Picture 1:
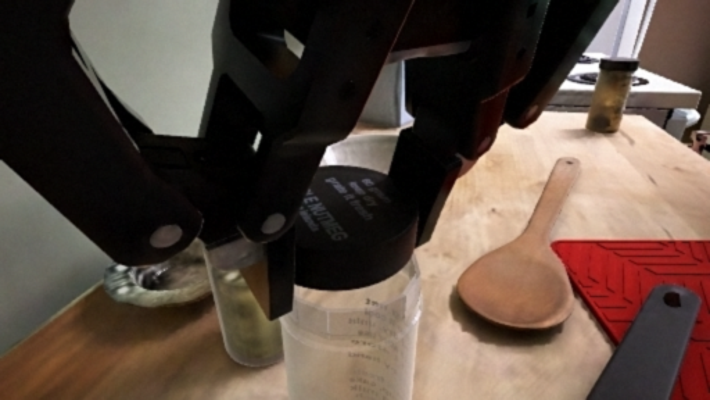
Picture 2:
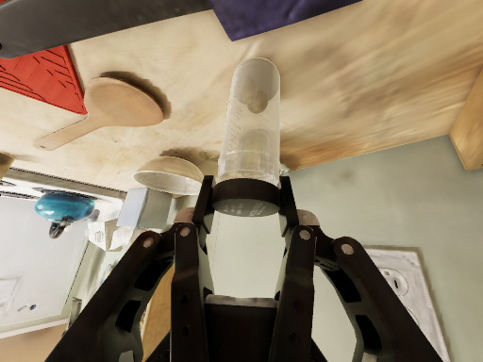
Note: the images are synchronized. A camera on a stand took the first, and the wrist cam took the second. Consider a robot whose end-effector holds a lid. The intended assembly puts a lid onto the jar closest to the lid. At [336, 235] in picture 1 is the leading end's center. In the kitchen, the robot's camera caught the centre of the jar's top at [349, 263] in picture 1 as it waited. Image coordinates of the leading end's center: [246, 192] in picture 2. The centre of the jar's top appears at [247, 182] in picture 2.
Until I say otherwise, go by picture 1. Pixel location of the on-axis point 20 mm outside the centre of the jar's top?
[347, 206]
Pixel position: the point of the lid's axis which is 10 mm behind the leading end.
[335, 209]
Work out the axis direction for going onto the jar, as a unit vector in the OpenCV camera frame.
[0.02, 0.90, 0.44]
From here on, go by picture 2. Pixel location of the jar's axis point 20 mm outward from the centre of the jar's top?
[246, 209]
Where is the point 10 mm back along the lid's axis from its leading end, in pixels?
[245, 205]
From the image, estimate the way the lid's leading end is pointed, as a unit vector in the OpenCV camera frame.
[0.06, -0.90, 0.43]
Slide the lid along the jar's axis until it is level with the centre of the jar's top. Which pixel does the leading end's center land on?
[246, 185]
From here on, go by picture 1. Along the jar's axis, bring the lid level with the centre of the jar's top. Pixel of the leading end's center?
[336, 250]
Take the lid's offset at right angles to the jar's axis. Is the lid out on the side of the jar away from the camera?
Yes
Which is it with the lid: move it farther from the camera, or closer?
Move it closer to the camera, 7 mm.
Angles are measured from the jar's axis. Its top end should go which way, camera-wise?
Away from the camera.
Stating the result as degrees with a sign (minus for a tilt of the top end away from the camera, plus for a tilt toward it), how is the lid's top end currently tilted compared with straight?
+5°
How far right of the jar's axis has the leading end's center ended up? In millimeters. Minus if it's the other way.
-4
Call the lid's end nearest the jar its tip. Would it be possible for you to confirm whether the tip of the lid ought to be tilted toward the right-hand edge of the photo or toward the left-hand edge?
It ought to be tilted toward the right-hand edge.
